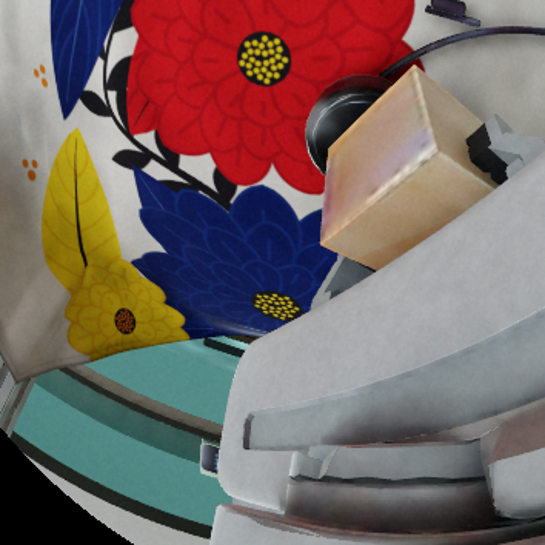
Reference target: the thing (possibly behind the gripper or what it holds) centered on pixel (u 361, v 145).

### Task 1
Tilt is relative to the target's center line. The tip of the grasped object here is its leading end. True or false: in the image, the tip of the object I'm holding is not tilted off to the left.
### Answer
False
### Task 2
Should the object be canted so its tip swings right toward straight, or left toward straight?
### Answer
Right
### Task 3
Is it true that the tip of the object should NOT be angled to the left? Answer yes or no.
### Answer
yes
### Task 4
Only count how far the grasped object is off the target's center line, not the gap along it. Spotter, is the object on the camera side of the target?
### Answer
Yes
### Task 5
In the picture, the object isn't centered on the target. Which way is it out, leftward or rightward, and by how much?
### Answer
Rightward, 26.4 mm
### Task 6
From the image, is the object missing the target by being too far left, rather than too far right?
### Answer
No
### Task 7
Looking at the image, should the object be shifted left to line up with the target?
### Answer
Yes
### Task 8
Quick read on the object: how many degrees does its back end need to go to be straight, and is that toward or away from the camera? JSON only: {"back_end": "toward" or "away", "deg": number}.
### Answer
{"back_end": "toward", "deg": 8}
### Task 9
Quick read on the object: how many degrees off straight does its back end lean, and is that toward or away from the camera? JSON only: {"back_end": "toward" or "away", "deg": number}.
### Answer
{"back_end": "away", "deg": 8}
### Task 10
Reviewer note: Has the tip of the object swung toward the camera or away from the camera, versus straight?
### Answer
The tip has swung 8° toward the camera.
